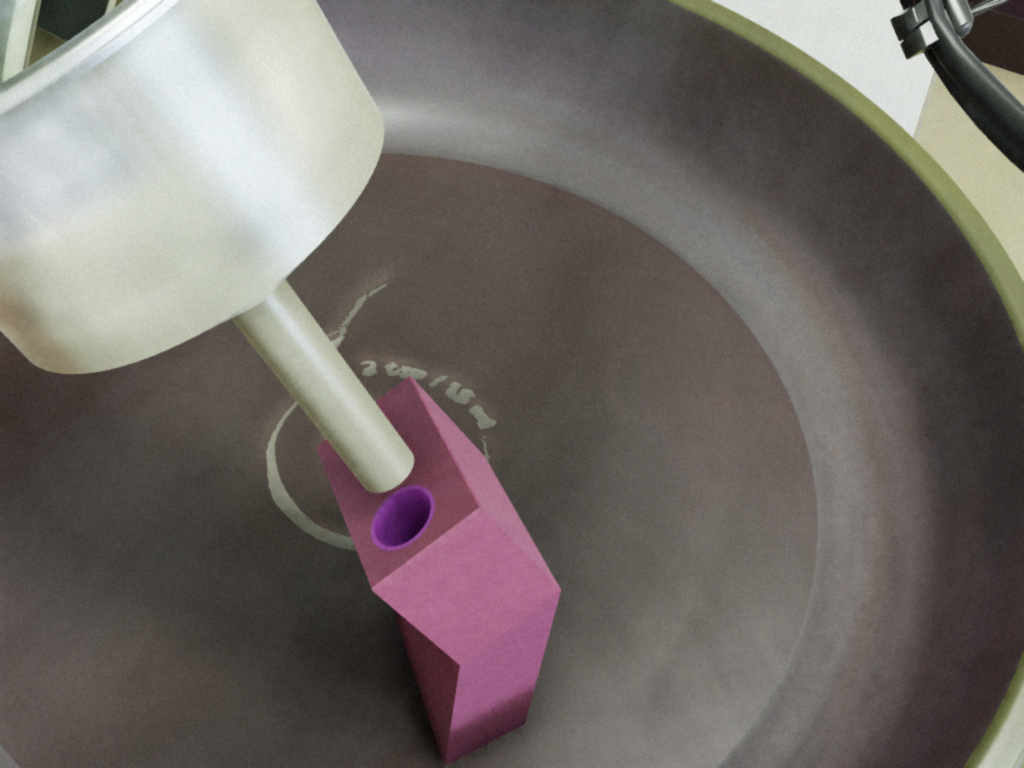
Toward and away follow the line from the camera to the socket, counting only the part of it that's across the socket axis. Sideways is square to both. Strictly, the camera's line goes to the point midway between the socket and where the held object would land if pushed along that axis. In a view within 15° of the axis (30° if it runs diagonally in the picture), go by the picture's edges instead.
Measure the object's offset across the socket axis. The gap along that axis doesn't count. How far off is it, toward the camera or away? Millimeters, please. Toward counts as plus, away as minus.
+1.1 mm
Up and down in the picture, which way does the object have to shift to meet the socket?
Down
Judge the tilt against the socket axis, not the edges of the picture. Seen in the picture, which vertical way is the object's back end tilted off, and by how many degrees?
Up, 7°
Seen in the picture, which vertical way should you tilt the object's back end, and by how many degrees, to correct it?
Down, 7°
